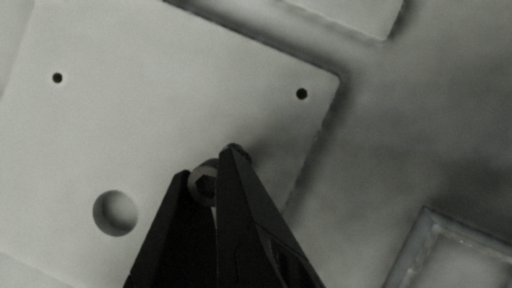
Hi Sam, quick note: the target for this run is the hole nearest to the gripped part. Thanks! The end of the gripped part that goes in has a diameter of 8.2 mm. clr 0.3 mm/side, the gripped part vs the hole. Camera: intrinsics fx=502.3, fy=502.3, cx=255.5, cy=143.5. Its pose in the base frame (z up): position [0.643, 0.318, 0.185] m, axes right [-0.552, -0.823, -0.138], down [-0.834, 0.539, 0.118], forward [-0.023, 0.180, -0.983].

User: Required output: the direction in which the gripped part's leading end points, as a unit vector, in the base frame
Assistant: [0.01, -0.22, -0.98]
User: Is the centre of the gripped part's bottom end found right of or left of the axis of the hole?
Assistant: Right
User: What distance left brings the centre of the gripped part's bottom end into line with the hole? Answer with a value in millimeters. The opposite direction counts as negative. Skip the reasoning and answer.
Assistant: +3
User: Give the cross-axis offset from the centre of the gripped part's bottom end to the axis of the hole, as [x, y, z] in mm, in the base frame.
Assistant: [2.4, 1.8, 0.0]
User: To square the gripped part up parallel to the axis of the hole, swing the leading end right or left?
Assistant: Left
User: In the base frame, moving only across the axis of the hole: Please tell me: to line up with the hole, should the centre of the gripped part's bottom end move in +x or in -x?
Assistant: +x
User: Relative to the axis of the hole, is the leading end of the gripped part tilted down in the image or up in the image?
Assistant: Up
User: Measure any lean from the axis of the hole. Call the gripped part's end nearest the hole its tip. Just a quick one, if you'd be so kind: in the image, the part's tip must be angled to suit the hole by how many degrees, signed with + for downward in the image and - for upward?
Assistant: +7°
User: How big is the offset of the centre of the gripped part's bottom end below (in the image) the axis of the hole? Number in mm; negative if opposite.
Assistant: +1
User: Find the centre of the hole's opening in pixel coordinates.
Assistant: (233, 156)
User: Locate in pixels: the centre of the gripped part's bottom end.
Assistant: (240, 160)
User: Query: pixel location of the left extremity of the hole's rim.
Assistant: (220, 155)
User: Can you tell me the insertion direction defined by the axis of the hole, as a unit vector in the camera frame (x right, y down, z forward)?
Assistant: [0.14, -0.12, 0.98]
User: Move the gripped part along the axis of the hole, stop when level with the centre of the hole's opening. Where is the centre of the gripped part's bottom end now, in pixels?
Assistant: (241, 159)
